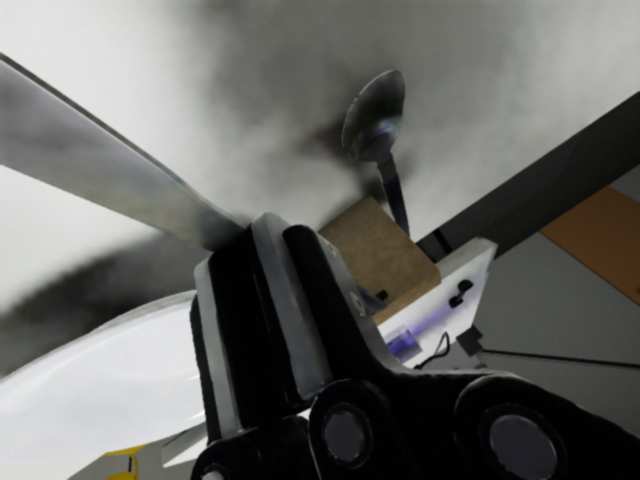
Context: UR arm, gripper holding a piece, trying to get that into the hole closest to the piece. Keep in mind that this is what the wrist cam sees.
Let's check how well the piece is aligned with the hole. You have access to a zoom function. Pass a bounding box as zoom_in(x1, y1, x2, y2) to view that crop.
zoom_in(320, 260, 420, 360)
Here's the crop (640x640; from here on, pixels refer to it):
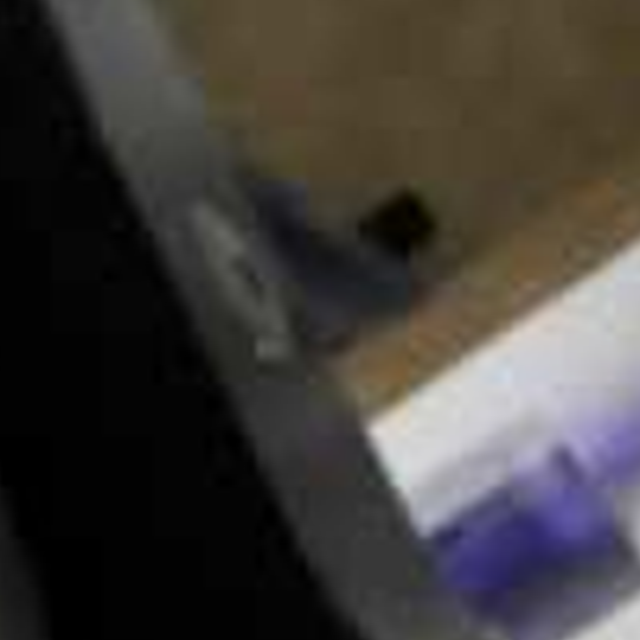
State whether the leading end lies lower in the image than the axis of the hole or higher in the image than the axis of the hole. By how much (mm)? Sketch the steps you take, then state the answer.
Leading end at [383, 308], hole at [375, 244]
Gap along the axis ≈ 0.4 mm
Pushed straight in, it lands at [384, 309]
Its miss has a component of 65.7 px toward the bottom of the picture
Scale that way ≈ 10.78 px/mm
Offset = 65.7 / 10.78 = 6.1 mm
So: 6.1 mm lower
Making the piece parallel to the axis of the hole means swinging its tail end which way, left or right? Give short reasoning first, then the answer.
Leading end at [383, 308]
20 mm back along its center line: [311, 275]
If it were straight, that would be at [327, 255]
The difference has a component of 18.0 px left
At about 11.98 px/mm, that's 18.0 / 11.98 = 1.5 mm
Its tail end leans asin(1.5 / 20) = 4° that way, so its leading end points right
So: right
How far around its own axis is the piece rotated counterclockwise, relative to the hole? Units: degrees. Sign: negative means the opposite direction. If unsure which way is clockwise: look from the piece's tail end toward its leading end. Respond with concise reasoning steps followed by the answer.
Across its leading end, its midline runs from [376, 289] to [390, 328]
Matched to the hole, that would run from [371, 292] to [395, 326]
So it's rolled about 15° clockwise
So: -15
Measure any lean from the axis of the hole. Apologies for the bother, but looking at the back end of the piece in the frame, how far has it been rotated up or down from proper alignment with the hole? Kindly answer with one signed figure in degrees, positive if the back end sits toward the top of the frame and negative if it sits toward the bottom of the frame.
-4°
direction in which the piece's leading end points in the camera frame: [0.48, 0.34, 0.81]
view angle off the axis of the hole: 19°
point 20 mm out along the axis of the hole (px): [319, 185]
